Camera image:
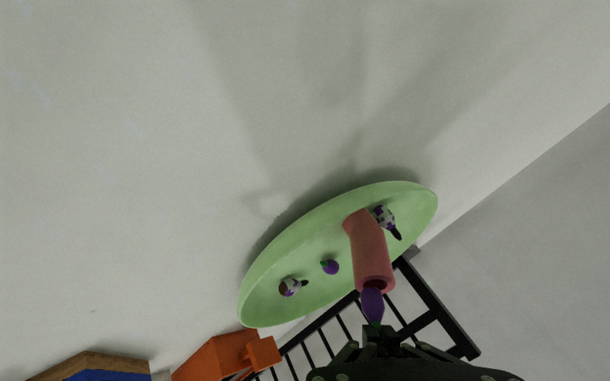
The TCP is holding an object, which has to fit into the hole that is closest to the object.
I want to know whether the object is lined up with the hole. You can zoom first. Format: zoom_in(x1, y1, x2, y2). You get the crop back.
zoom_in(300, 260, 400, 360)
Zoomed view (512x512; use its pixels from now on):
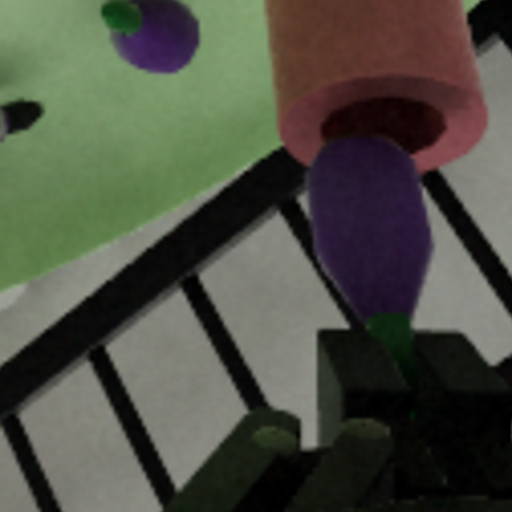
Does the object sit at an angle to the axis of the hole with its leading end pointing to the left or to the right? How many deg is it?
left, 2°
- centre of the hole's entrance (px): (382, 129)
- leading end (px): (356, 151)
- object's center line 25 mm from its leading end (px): (391, 337)
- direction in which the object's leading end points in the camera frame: [0.01, -0.65, 0.76]
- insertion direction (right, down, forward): [0.03, -0.67, 0.74]
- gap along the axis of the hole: 3 mm
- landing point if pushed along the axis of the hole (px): (353, 129)
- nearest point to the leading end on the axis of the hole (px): (386, 150)
